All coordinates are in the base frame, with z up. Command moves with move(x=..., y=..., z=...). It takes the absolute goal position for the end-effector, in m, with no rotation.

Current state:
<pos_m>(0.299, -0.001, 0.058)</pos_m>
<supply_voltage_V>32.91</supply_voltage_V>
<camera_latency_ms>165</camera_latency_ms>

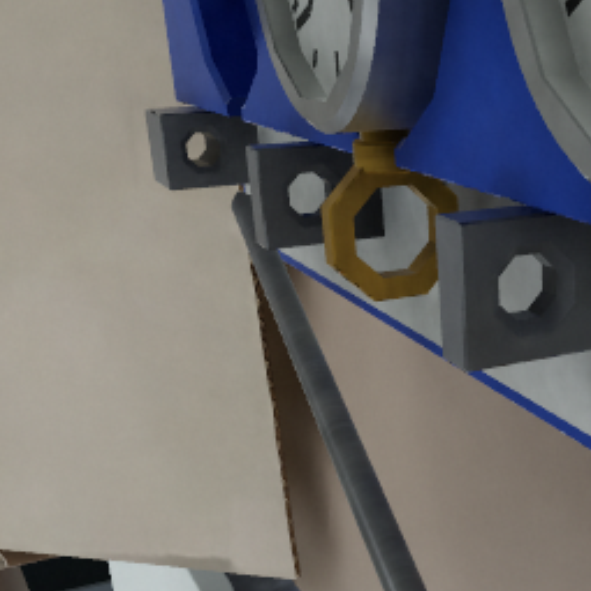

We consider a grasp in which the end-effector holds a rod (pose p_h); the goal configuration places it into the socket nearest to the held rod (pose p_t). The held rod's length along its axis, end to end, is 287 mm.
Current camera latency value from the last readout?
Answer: 165 ms

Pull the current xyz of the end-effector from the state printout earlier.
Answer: (0.299, -0.001, 0.058)

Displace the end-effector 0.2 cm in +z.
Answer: move(x=0.299, y=-0.001, z=0.060)
